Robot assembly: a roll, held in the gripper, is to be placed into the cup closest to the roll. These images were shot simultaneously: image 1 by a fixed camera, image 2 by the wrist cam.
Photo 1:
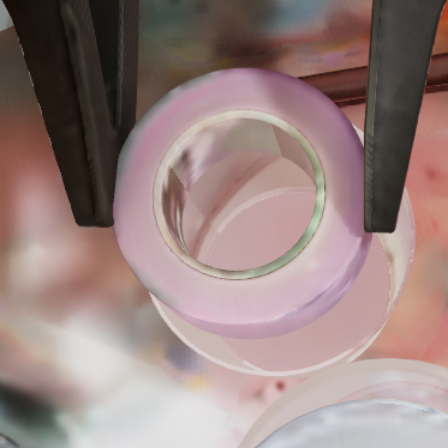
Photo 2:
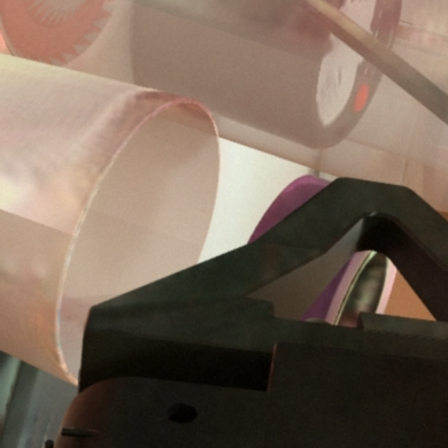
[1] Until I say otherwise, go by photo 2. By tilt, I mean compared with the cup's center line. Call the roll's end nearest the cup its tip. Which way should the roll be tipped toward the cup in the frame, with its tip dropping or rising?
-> dropping
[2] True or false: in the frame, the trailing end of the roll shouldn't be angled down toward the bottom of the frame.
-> True
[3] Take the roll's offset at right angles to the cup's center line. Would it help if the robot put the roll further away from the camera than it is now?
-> No
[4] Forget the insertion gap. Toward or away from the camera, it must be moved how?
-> Toward the camera
